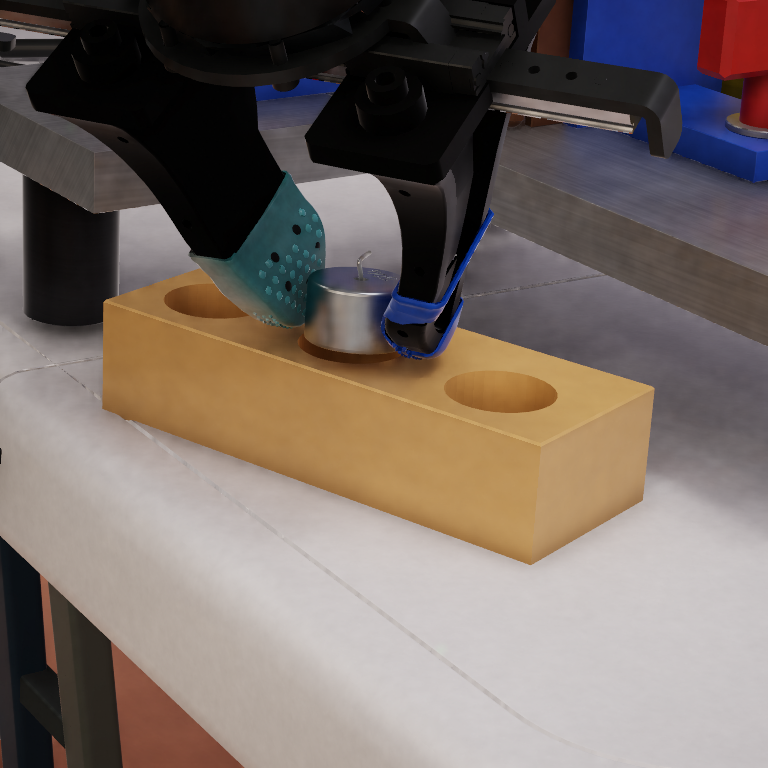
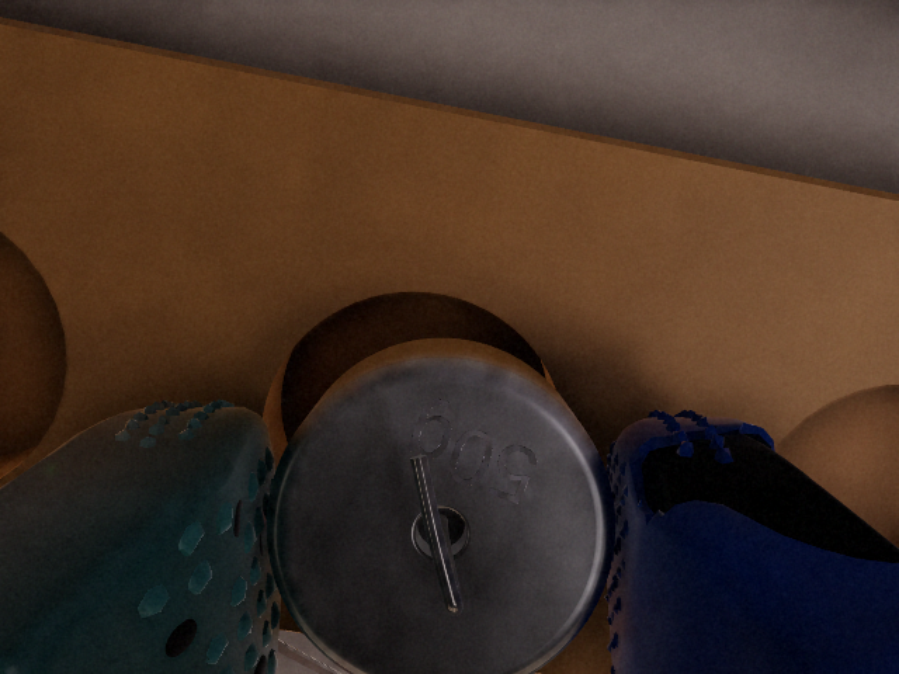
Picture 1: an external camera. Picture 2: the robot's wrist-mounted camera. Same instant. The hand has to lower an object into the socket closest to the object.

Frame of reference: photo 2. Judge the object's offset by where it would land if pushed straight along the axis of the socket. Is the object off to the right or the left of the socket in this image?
The right
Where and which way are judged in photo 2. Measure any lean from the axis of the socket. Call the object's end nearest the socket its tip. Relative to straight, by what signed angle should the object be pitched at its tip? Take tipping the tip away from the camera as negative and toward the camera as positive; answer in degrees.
+5°
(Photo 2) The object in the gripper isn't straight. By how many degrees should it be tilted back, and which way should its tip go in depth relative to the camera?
5°, tip toward the camera
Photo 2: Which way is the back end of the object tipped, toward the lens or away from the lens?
Toward the lens
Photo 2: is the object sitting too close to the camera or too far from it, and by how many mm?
too far from the camera, 3 mm
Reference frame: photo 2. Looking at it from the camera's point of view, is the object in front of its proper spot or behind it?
behind
